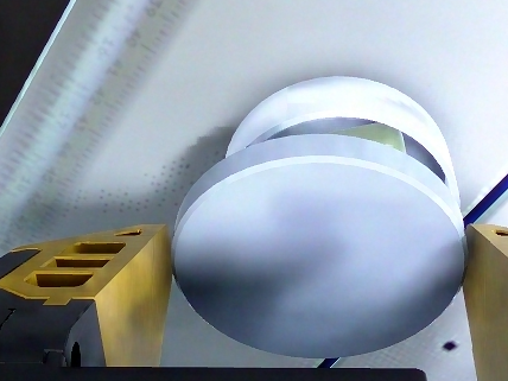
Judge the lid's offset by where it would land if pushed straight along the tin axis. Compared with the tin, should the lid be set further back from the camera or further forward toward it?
Further back
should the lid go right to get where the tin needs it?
yes
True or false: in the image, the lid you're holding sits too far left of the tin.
True
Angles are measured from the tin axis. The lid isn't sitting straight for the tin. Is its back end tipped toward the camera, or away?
Away
